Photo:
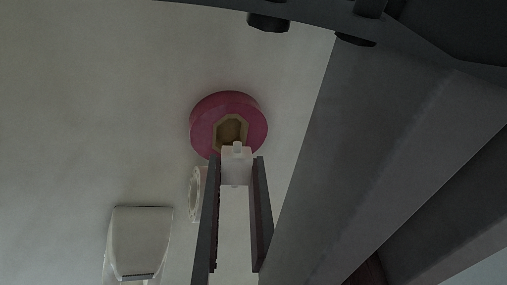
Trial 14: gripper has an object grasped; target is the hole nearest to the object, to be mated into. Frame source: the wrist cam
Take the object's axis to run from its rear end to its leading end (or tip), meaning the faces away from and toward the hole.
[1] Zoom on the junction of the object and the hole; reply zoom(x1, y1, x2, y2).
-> zoom(190, 100, 290, 200)
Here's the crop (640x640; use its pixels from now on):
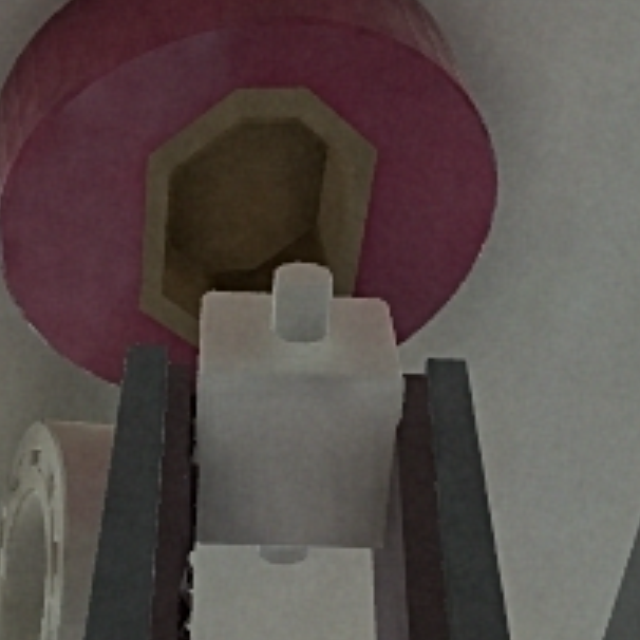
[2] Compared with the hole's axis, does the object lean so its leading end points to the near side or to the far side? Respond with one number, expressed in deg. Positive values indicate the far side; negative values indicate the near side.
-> 20.9
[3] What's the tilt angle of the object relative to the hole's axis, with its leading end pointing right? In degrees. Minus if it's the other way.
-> 4.5
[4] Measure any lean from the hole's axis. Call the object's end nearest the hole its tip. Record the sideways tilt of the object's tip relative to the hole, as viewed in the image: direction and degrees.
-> Right, 4.5°
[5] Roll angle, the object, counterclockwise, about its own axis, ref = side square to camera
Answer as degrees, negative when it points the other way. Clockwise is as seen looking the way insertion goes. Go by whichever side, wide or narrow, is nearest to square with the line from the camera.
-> -7.1
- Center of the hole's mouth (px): [256, 231]
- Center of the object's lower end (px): [290, 373]
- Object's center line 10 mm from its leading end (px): [293, 424]
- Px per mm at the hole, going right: 9.7
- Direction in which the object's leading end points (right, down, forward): [-0.10, -0.39, 0.91]
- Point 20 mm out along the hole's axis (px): [290, 369]
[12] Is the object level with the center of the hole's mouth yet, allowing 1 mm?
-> No
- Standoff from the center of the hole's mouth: 20 mm
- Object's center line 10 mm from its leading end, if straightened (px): [310, 453]
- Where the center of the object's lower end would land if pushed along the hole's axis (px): [255, 232]
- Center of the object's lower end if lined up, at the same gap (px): [291, 372]
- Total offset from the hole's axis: 0 mm
